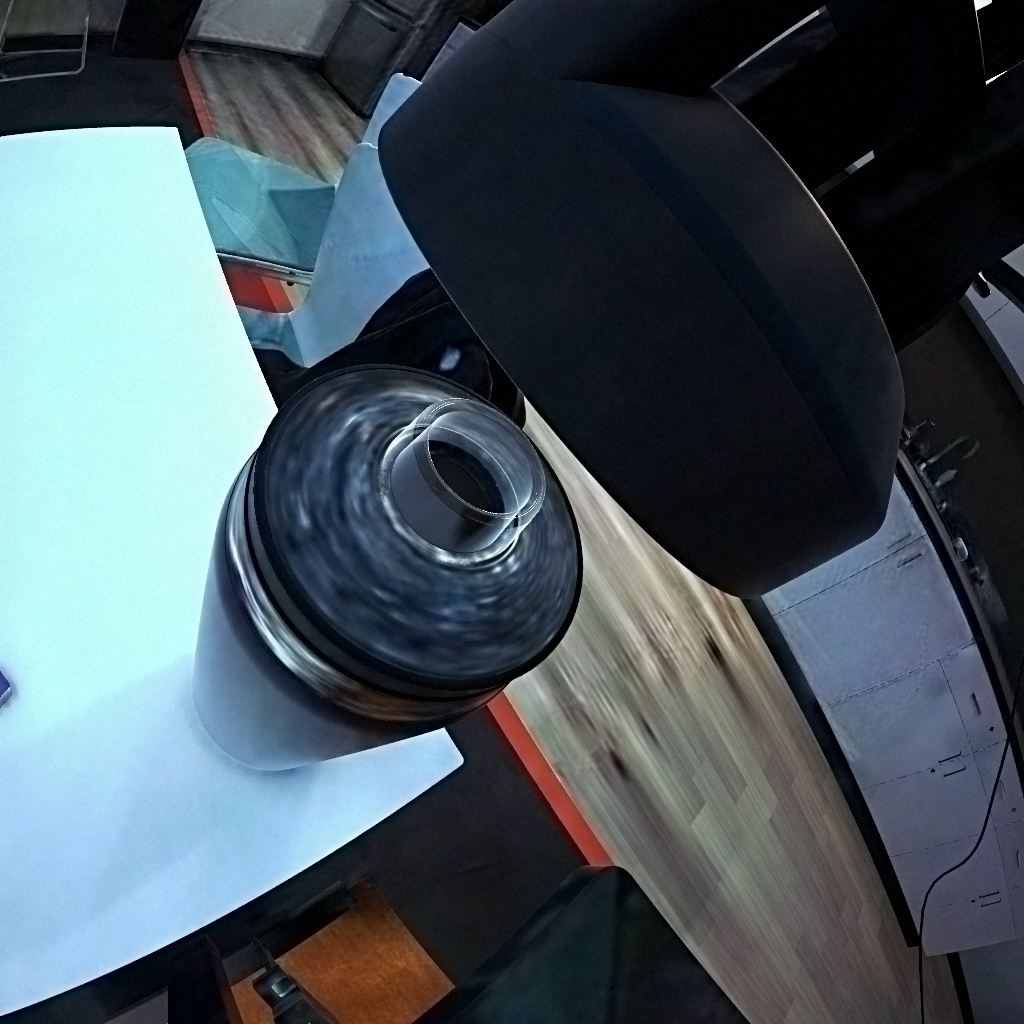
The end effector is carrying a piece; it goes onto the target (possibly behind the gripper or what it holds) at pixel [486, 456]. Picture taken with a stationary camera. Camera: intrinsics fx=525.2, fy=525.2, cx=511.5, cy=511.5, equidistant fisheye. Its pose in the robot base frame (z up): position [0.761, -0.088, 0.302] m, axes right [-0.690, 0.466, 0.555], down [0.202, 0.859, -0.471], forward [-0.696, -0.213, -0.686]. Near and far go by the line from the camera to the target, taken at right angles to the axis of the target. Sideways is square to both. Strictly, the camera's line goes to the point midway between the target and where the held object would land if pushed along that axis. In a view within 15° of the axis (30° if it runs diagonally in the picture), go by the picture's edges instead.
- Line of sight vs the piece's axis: 78.4 degrees
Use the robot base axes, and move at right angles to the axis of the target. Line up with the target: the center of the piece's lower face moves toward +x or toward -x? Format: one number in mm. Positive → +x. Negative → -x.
-6.2
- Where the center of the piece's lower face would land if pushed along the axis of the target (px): [468, 476]
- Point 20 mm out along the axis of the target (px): [552, 388]
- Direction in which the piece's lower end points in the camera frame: [-0.70, 0.46, 0.54]
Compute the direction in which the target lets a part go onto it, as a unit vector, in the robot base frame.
[0.00, 0.00, -1.00]
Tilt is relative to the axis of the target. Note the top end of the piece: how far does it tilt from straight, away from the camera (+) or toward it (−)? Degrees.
9.5°
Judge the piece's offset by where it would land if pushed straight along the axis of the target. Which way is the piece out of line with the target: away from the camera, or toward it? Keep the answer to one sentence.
It is out of line toward the camera.
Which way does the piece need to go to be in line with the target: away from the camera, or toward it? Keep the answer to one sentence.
It needs to go away from the camera.
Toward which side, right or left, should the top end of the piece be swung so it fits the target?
left
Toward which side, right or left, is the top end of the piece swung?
right
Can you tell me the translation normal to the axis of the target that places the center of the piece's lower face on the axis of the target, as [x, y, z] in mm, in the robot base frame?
[-6.2, -3.1, 0.0]
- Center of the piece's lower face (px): [616, 325]
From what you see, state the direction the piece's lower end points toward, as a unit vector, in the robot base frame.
[0.20, -0.04, -0.98]
